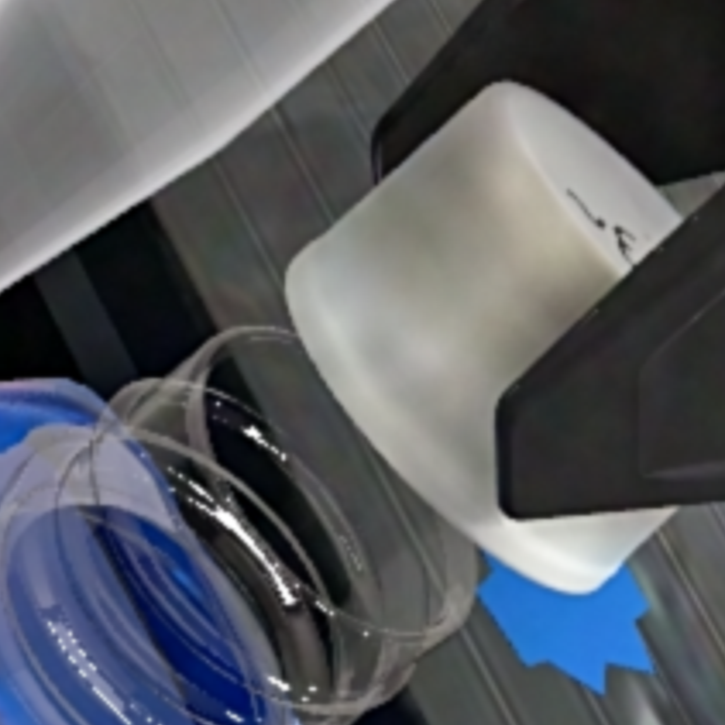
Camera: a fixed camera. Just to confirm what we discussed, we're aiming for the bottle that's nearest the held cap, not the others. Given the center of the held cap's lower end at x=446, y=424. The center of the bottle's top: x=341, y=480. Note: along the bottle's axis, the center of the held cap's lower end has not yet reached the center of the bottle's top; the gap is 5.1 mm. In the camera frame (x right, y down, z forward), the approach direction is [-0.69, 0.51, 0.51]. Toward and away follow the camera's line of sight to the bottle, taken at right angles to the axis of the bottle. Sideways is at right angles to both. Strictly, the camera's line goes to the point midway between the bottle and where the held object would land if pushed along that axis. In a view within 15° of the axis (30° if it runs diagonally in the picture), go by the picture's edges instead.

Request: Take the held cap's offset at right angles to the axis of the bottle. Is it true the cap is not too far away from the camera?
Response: No
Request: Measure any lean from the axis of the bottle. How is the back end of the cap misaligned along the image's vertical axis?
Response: Tilted up
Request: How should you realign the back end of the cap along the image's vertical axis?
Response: Tilt it down
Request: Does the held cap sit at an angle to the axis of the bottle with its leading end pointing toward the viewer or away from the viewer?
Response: toward
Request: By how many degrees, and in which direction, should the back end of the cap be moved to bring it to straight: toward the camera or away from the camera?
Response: 14°, toward the camera
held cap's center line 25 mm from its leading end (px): x=643, y=240
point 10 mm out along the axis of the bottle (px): x=416, y=419
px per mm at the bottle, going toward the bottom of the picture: 11.3
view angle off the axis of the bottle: 57°
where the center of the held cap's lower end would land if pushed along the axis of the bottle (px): x=409, y=454
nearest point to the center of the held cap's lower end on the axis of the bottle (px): x=379, y=449
